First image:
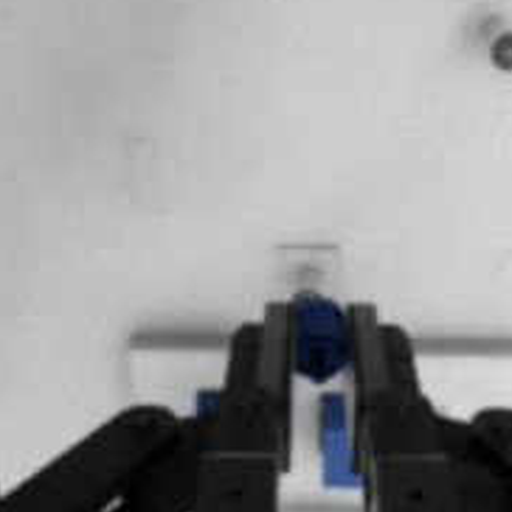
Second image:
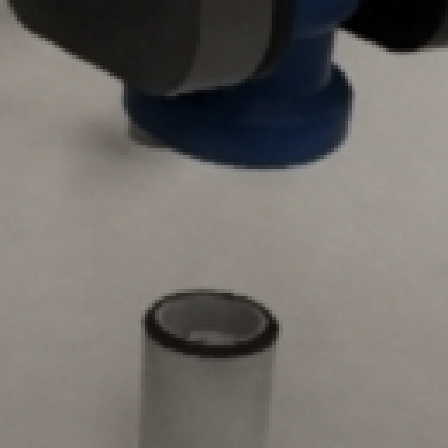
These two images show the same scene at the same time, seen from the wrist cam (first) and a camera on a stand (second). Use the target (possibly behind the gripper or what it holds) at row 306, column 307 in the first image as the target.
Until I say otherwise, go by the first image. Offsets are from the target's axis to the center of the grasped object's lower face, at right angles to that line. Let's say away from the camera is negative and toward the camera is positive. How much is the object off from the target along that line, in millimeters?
+2.8 mm
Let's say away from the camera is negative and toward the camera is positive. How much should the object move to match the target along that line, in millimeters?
-2.8 mm
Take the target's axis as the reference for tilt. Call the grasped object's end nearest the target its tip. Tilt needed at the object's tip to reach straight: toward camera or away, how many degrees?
Away, 6°
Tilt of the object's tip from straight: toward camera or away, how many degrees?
Toward, 6°
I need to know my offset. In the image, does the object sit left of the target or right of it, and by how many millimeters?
Right of it, 2.8 mm
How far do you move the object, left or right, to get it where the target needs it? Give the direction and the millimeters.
2.8 mm left
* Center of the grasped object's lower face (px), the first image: (317, 320)
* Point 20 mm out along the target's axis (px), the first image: (305, 348)
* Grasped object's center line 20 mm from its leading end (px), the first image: (318, 373)
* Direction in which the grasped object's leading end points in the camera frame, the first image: [0.00, -0.64, 0.77]
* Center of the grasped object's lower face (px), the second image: (234, 120)
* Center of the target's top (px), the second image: (211, 317)
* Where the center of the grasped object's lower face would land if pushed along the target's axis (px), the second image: (222, 291)
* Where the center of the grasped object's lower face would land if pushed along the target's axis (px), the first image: (318, 297)
